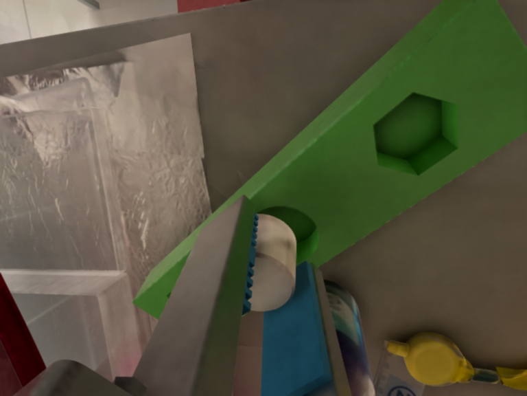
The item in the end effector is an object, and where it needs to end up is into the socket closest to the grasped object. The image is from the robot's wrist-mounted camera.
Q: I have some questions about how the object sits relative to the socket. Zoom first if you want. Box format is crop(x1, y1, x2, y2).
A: crop(180, 130, 400, 350)
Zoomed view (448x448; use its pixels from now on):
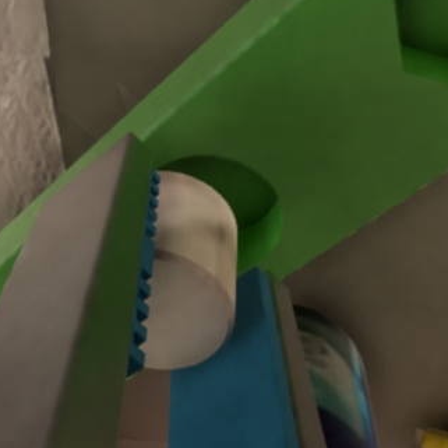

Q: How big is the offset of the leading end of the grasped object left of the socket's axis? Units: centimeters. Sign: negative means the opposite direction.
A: +0.78

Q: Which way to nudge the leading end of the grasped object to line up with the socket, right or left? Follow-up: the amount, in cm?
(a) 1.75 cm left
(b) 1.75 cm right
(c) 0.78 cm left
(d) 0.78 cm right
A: d
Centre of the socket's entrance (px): (209, 217)
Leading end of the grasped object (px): (168, 229)
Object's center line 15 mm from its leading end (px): (158, 282)
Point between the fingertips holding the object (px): (167, 251)
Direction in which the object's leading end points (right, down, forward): [0.11, -0.50, 0.86]
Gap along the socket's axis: 0.84 cm
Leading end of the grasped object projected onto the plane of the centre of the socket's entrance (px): (173, 203)
